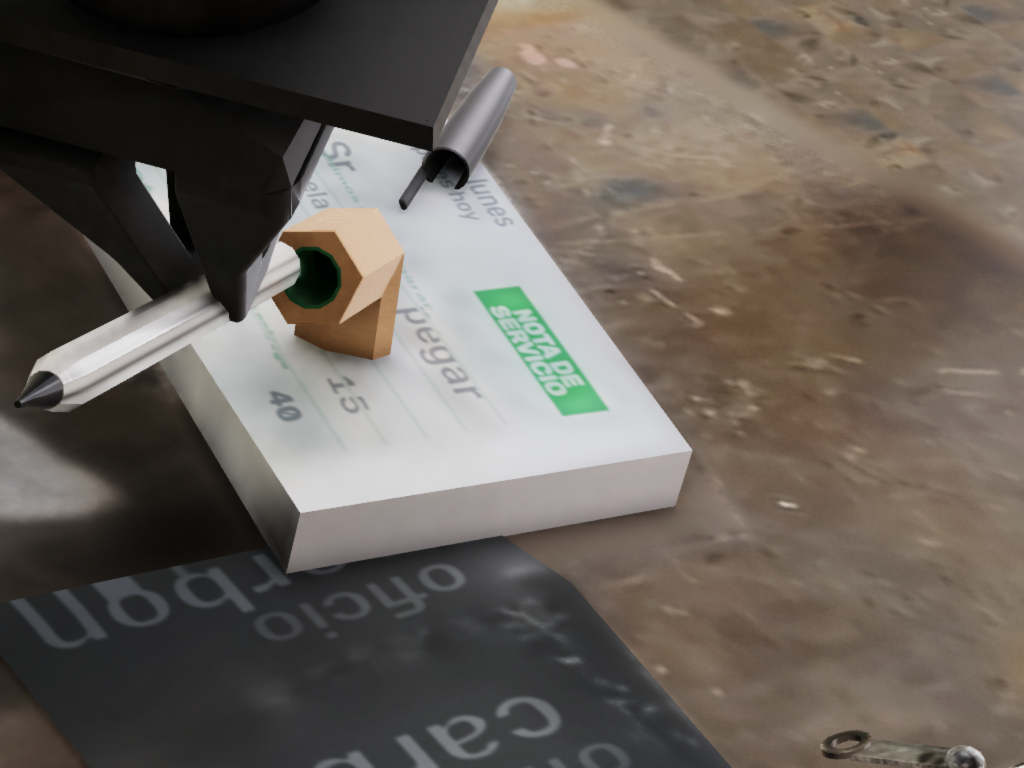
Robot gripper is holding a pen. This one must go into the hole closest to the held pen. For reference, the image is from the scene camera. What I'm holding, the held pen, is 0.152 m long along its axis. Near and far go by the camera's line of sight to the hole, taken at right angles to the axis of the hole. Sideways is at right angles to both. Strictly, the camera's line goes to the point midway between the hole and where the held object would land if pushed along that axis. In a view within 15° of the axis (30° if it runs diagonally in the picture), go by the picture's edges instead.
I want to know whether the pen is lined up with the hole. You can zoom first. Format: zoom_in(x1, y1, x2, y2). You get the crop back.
zoom_in(210, 170, 380, 340)
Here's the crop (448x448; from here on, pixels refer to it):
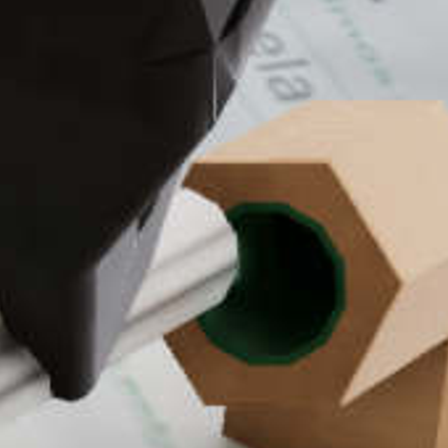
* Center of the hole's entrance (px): (265, 284)
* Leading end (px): (174, 253)
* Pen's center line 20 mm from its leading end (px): (101, 292)
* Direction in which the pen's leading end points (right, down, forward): [0.20, -0.17, 0.96]
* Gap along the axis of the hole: 7.8 mm
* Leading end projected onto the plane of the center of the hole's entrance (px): (201, 238)
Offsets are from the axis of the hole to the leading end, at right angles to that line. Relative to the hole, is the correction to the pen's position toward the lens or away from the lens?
Toward the lens
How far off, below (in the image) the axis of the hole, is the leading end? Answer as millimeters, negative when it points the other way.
-5.4
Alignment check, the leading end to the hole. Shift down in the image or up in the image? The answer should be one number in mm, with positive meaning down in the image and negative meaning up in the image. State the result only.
5.4
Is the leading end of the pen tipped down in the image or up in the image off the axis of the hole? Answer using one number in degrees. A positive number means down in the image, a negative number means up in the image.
0.1
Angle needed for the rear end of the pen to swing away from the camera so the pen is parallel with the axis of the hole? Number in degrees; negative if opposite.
0.3
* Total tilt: 0.3°
